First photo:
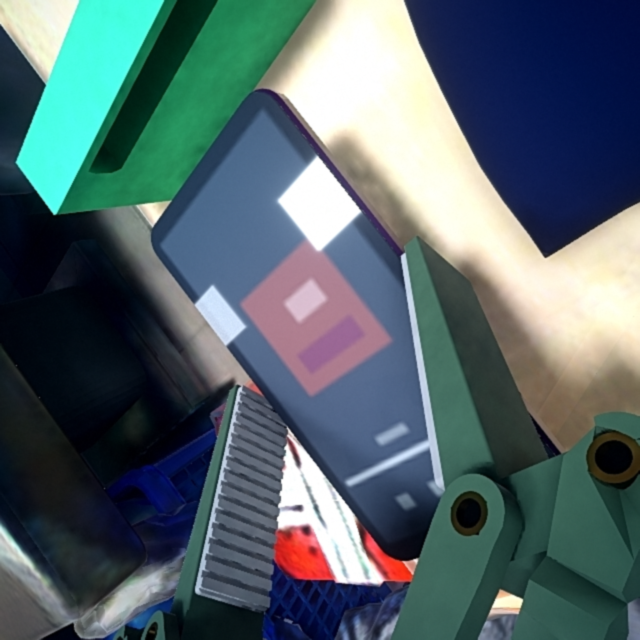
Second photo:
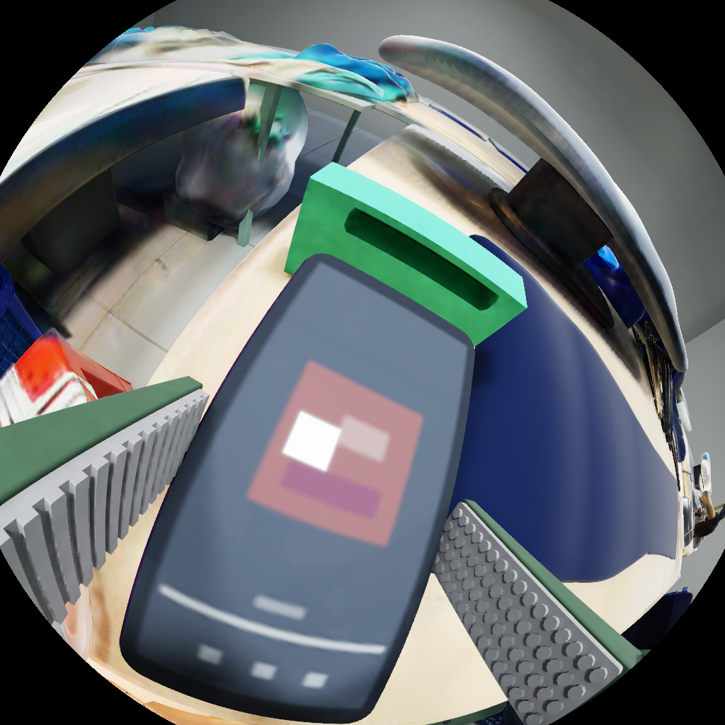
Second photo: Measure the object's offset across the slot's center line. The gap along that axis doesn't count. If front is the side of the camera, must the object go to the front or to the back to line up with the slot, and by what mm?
To the front, 1.0 mm.
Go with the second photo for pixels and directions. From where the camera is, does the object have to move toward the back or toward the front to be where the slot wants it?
front
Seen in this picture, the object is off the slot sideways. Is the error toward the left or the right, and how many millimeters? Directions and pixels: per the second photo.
Toward the left, 6.3 mm
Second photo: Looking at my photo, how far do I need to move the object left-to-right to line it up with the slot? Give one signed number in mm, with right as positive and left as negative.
+6.3 mm
